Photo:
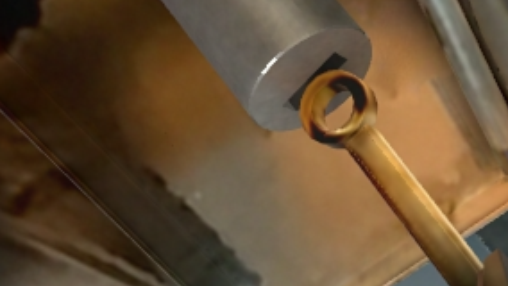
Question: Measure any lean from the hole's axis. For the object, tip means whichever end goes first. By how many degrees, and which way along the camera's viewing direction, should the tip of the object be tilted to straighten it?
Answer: 5° toward the camera
